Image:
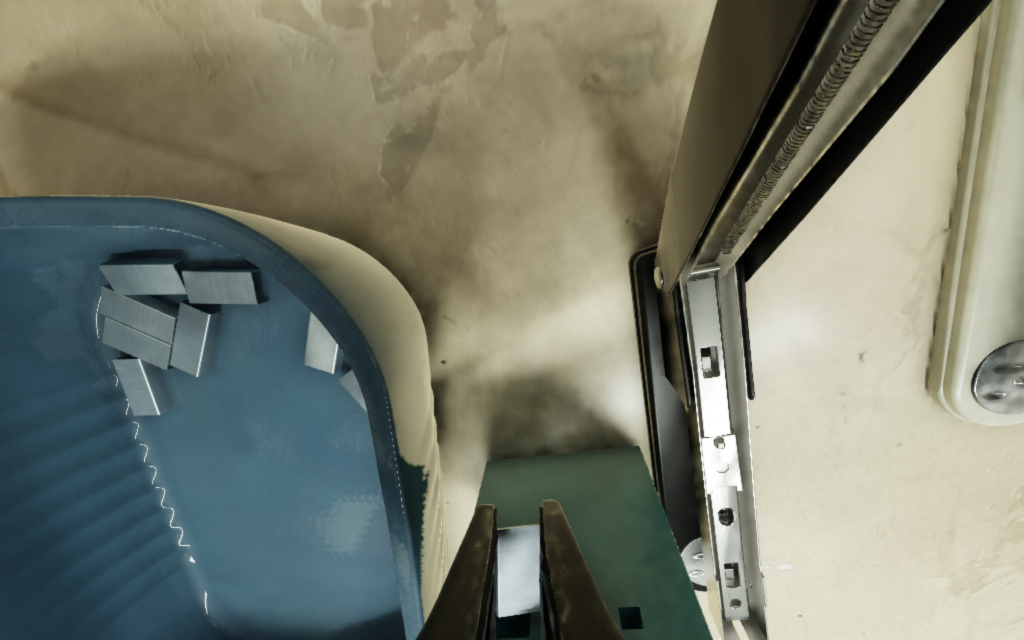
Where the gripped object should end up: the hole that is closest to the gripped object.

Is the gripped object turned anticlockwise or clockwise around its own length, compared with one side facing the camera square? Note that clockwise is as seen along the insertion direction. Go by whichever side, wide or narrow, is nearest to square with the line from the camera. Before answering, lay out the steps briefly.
Across its leading end, its midline runs from x=495, y=606 to x=543, y=599
Square to the camera, that would run from x=495, y=602 to x=544, y=602
So it's rolled about 9° anticlockwise
Final answer: anticlockwise
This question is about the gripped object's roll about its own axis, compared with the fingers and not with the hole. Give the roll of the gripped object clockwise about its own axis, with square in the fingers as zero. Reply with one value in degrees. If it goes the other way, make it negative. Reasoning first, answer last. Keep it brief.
Across its leading end, its midline runs from x=495, y=606 to x=543, y=599
Square in the fingers, that would run from x=495, y=602 to x=544, y=602
So it's rolled about 9° anticlockwise
Final answer: -9
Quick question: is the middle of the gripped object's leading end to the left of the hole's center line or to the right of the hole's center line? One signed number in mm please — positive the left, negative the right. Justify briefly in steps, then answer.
Leading end at x=519, y=602, hole at x=503, y=622
Gap along the axis ≈ 3.1 mm
Pushed straight in, it lands at x=521, y=611
Its miss has a component of 21.0 px to the right
Scale that way ≈ 3.89 px/mm
Offset = 21.0 / 3.89 = 5.4 mm
Final answer: -5.4
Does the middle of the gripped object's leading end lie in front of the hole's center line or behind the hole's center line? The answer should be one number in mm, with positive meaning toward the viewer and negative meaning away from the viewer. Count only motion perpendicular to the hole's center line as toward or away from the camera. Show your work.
Leading end at x=519, y=602, hole at x=503, y=622
Gap along the axis ≈ 3.1 mm
Pushed straight in, it lands at x=521, y=611
Its miss has a component of 3.7 px away from the viewer
Scale that way ≈ 3.76 px/mm
Offset = 3.7 / 3.76 = 1.0 mm
Final answer: -1.0
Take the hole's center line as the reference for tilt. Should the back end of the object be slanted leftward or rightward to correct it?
It should be slanted leftward.
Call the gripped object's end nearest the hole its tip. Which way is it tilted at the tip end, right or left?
left
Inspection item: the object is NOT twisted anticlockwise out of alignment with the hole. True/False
False
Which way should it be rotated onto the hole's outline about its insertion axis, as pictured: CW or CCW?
CW
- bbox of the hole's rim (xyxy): [474, 607, 530, 639]
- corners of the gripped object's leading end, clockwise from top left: x=494, y=595, x=541, y=588, x=546, y=610, x=496, y=617
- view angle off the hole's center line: 37°
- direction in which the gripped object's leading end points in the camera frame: [0.01, 0.97, 0.24]
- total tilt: 10°
